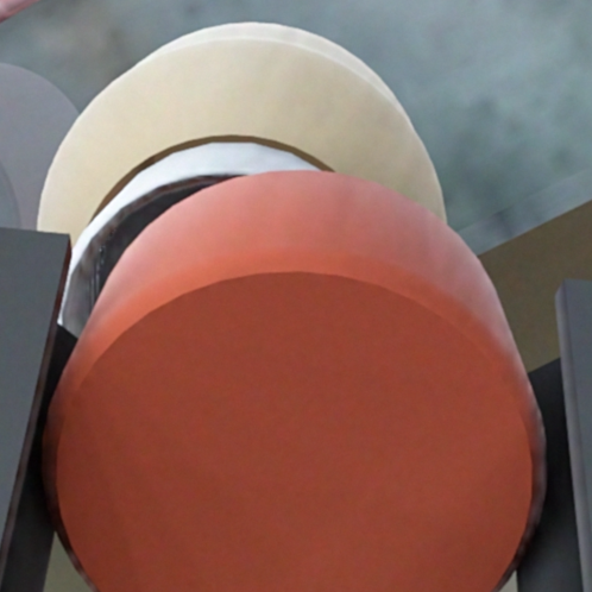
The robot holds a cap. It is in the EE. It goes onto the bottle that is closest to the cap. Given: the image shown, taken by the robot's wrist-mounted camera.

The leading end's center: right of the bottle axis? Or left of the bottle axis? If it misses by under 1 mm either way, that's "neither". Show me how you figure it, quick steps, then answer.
Leading end at [299, 370], bottle at [224, 334]
Gap along the axis ≈ 9.9 mm
Pushed straight on, it lands at [298, 338]
Its miss has a component of 73.9 px right
Scale that way ≈ 9.61 px/mm
Offset = 73.9 / 9.61 = 7.7 mm
Answer: Right
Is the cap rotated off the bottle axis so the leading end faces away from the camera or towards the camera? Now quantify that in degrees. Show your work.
Leading end at [299, 370]
20 mm back along its center line: [294, 490]
If it were straight, that would be at [303, 455]
The difference has a component of 37.0 px away from the camera
At about 12.08 px/mm, that's 37.0 / 12.08 = 3.1 mm
Its rear end leans asin(3.1 / 20) = 9° that way, so its leading end points towards the camera
Answer: Towards, 9°
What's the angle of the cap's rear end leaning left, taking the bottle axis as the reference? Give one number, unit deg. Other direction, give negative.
+1
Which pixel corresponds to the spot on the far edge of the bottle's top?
[214, 496]
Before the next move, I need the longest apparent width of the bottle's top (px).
347 px
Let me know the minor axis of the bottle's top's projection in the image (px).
330 px
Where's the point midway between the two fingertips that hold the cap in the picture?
[309, 314]
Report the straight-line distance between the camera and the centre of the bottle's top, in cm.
11.4 cm
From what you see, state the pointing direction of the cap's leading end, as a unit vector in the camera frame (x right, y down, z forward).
[0.00, -0.34, 0.94]
